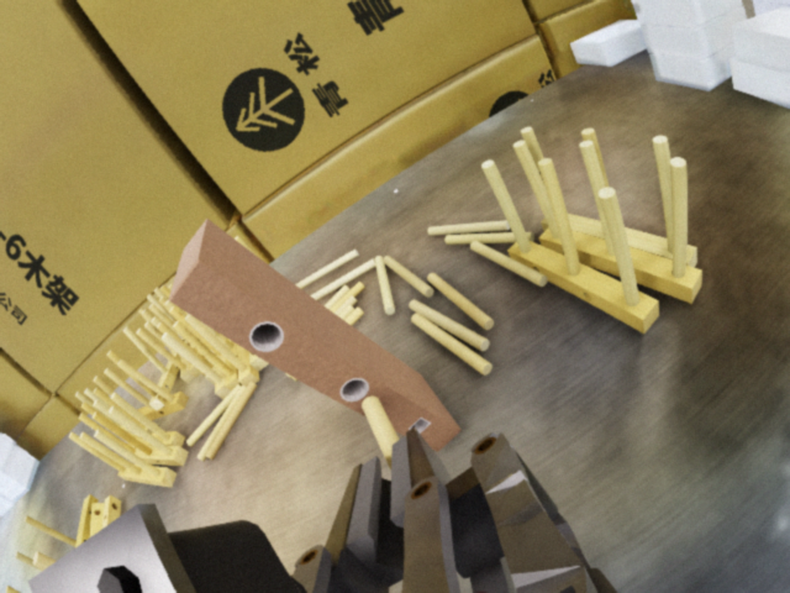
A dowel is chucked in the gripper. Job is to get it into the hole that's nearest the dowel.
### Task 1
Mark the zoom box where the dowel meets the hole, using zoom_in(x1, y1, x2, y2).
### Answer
zoom_in(280, 350, 410, 480)
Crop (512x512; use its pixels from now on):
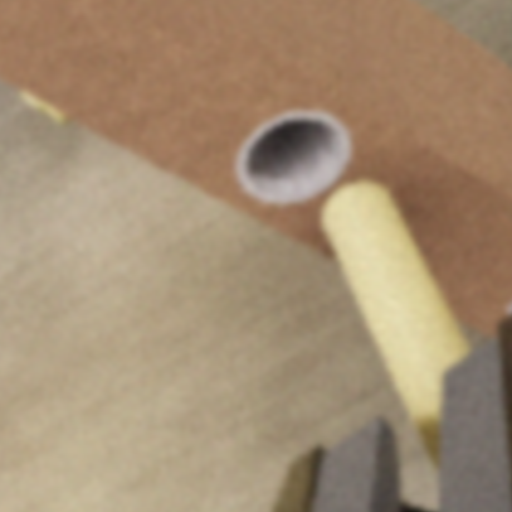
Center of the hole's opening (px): (294, 158)
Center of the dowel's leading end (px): (355, 207)
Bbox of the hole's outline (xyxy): [245, 118, 342, 196]
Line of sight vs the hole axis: 43°
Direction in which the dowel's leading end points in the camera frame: [-0.35, -0.43, 0.83]
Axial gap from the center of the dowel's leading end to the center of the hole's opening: 3.5 mm
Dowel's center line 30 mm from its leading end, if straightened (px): (441, 369)
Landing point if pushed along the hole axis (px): (347, 190)
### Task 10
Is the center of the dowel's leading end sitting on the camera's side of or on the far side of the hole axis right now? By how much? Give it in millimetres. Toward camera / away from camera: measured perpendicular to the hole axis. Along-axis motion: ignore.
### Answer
Far side, 9.3 mm
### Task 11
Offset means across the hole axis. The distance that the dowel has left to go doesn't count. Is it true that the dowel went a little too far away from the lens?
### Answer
Yes
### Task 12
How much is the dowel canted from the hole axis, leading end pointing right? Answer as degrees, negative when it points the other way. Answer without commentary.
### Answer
1
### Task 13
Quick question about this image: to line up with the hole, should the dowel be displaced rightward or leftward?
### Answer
It should be displaced leftward.
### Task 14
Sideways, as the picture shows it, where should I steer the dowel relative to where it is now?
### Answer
Further left
